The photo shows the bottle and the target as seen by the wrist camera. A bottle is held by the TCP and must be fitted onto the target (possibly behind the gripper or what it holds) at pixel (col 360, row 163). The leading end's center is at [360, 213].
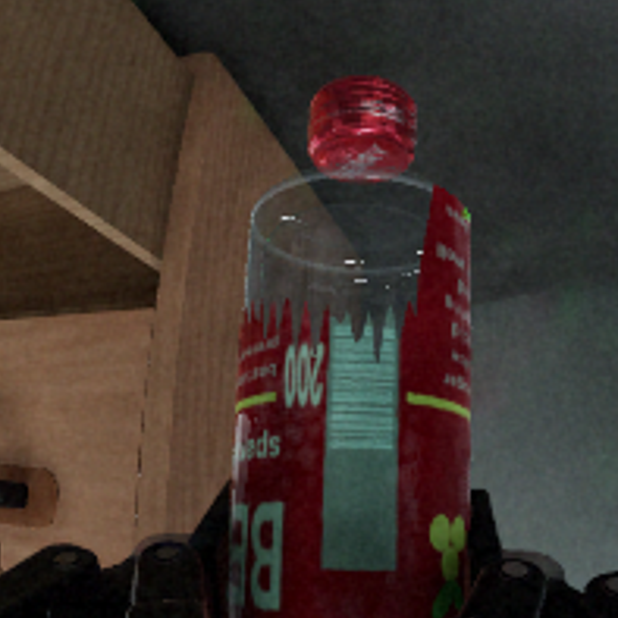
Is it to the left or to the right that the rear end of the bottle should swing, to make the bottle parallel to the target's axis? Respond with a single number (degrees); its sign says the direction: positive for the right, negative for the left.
0
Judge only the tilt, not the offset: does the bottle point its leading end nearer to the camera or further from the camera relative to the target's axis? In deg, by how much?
3 deg further
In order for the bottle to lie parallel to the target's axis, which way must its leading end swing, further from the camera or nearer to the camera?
Nearer
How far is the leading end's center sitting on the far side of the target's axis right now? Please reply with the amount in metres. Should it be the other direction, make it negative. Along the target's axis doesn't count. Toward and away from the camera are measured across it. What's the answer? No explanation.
0.0007
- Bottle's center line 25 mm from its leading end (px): [356, 307]
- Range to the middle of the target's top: 17.2 cm
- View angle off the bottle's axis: 61 deg
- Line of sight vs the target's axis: 60 deg
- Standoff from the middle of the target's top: 0.0142 m
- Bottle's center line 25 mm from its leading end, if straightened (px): [356, 309]
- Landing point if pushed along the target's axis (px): [362, 164]
